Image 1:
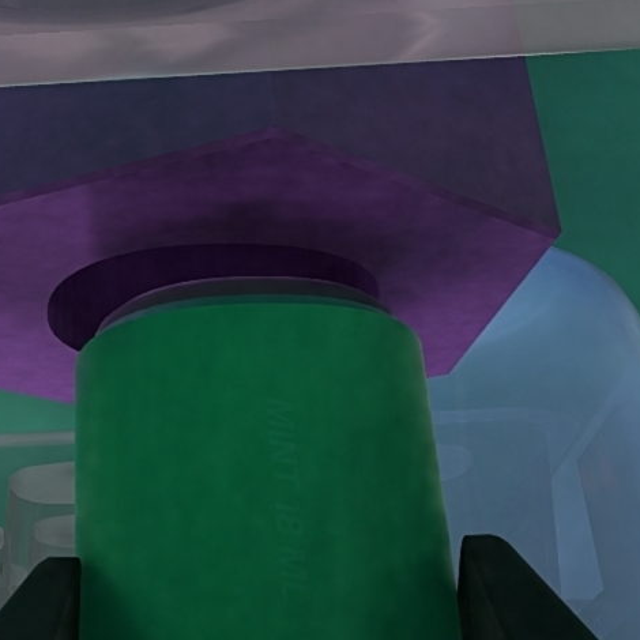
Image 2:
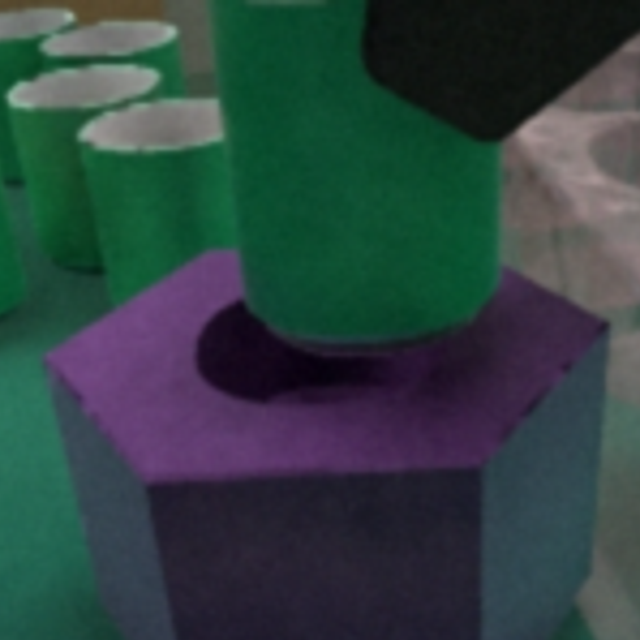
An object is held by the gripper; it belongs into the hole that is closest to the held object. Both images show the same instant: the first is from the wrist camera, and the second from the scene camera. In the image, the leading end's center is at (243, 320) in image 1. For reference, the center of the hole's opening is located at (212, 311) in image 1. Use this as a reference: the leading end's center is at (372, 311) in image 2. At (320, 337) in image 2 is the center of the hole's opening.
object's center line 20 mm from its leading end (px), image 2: (361, 129)
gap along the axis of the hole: 0.0036 m
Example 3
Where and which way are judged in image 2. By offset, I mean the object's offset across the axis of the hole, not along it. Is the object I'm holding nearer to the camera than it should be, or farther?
It's nearer than it should be.
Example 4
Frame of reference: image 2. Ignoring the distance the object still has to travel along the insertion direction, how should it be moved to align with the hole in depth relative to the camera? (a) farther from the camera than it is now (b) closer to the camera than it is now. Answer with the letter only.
a
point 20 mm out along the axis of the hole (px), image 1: (225, 521)
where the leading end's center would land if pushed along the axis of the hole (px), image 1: (240, 284)
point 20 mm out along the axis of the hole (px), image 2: (305, 163)
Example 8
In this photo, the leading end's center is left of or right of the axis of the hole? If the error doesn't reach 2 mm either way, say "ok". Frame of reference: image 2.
right
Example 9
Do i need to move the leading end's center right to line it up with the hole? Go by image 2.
no
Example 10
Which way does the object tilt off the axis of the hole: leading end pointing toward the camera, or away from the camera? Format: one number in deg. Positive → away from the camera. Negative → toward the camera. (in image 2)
0
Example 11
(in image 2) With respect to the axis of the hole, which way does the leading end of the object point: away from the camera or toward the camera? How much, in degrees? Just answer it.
0 deg
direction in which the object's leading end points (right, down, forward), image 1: [-0.04, -0.86, 0.51]
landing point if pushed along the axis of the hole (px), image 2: (373, 340)
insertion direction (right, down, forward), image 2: [0.08, 0.78, 0.63]
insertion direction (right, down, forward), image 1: [-0.04, -0.86, 0.52]
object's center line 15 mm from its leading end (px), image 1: (255, 484)
